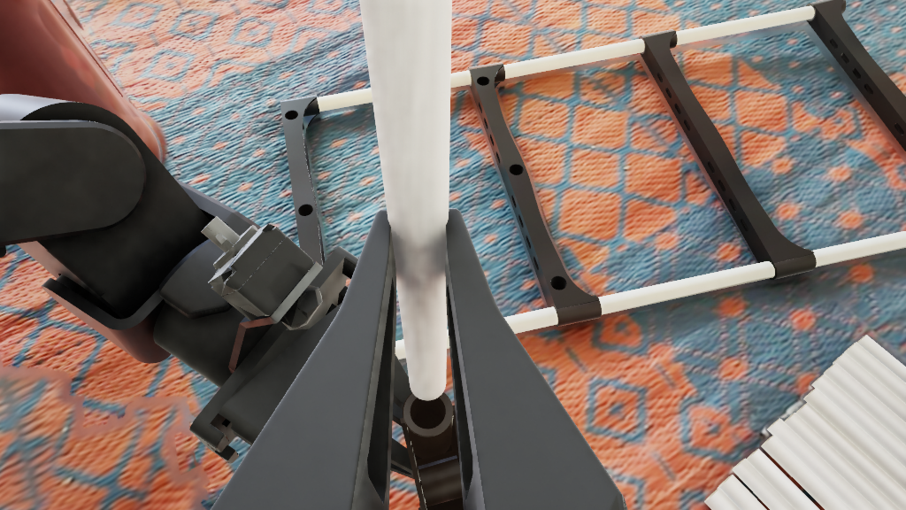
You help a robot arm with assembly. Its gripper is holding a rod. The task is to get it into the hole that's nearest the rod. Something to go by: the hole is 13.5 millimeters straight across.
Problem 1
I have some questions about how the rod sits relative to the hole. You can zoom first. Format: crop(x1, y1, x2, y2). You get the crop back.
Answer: crop(360, 340, 490, 470)
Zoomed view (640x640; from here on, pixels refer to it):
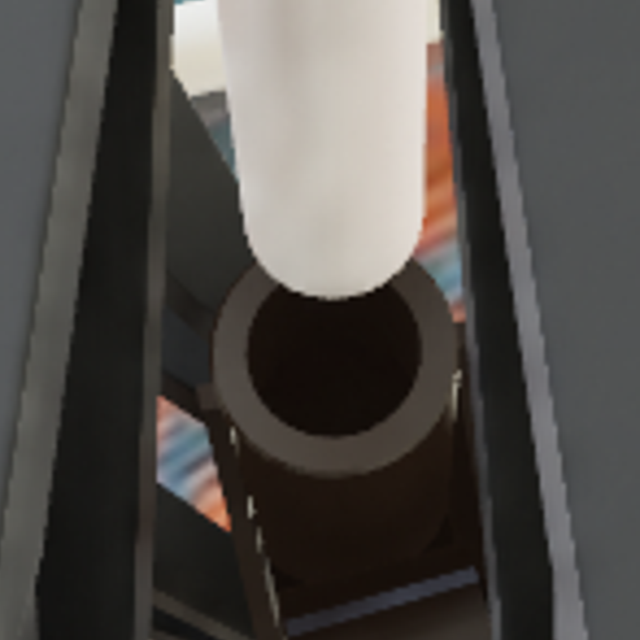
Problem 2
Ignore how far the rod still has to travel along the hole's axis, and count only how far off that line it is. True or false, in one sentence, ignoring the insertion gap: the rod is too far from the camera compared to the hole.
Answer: True, it is too far from the camera.
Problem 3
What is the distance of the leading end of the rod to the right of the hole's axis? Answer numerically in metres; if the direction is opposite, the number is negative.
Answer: 0.0008
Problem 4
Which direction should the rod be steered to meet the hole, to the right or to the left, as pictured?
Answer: It should be steered to the left.
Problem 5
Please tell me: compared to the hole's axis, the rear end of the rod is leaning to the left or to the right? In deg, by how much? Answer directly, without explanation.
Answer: 0°
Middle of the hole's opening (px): [333, 350]
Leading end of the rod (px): [333, 211]
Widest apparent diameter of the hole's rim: 177 px
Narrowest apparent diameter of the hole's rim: 170 px
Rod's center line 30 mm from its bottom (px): [324, 54]
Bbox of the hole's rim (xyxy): [245, 265, 421, 437]
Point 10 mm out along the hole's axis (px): [330, 307]
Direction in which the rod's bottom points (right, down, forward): [-0.01, 0.52, 0.85]
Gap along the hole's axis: 0.0131 m
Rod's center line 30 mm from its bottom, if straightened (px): [322, 48]
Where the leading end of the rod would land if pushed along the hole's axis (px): [337, 271]
